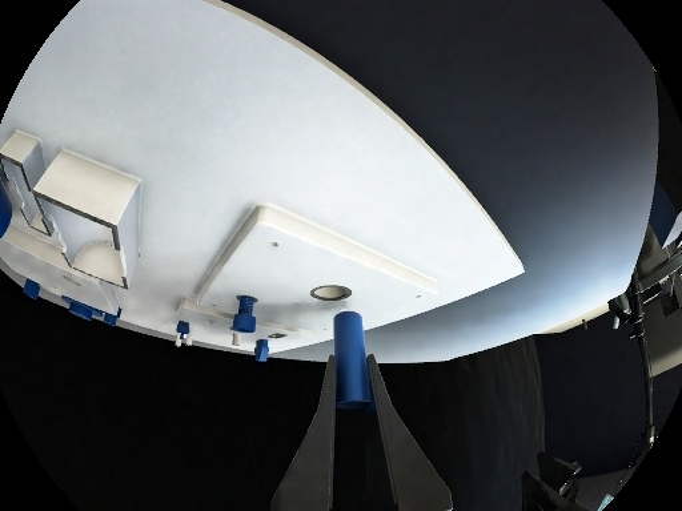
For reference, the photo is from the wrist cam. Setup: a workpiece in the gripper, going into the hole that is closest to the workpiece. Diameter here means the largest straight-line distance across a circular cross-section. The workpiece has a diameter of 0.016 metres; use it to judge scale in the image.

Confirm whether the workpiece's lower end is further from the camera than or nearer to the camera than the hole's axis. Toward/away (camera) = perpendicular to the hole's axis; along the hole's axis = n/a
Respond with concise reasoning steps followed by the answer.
Leading end at (347, 318), hole at (331, 293)
Gap along the axis ≈ 10.0 mm
Pushed straight in, it lands at (347, 301)
Its miss has a component of 8.9 px further from the camera
Scale that way ≈ 0.65 px/mm
Offset = 8.9 / 0.65 = 13.7 mm
=> Further
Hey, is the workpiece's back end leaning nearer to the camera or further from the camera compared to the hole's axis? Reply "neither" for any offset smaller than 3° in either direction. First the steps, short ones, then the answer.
If it were straight, the workpiece would be seen about 74° from end-on
It's seen about 56° from end-on
Its back end leans 74 - 56 = 18° nearer to the camera, so its leading end points further from the camera
=> Nearer
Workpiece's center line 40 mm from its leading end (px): (351, 387)
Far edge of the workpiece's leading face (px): (347, 326)
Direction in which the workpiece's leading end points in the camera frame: [-0.03, -0.66, 0.75]
